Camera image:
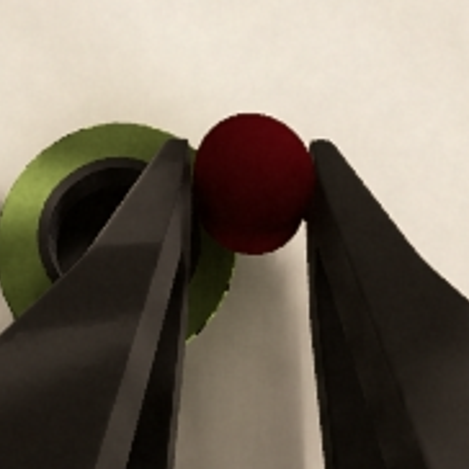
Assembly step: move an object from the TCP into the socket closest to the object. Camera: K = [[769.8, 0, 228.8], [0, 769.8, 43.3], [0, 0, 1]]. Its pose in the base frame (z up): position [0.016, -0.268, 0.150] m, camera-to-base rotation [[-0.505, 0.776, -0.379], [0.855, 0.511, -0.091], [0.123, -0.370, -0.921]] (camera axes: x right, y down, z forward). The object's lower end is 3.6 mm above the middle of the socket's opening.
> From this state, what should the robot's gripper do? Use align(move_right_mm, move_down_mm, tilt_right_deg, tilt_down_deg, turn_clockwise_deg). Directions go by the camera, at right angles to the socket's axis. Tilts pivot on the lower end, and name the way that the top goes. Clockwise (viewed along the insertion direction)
align(-19.2, 6.2, 2, -4, 0)
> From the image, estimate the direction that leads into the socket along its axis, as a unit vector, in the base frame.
[0.00, 0.00, -1.00]
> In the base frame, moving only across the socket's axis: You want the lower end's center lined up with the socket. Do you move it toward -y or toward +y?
-y
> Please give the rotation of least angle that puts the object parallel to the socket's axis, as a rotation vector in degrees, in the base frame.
[0, -5, 0]
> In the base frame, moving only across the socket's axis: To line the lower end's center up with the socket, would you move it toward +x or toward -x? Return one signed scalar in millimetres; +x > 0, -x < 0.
+15.2
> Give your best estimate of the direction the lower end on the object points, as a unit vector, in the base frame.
[-0.09, 0.00, -1.00]
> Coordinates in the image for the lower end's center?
[248, 194]
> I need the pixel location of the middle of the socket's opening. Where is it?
[118, 238]
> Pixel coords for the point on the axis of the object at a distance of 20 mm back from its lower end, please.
[265, 177]
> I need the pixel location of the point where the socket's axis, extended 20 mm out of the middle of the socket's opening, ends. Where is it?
[117, 216]
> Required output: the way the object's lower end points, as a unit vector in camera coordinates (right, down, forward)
[-0.08, 0.30, 0.95]
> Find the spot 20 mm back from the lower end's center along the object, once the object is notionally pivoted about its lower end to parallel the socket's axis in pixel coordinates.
[271, 165]
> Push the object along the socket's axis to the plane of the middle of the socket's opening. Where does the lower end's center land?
[245, 199]
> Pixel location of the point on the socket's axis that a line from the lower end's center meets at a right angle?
[118, 234]
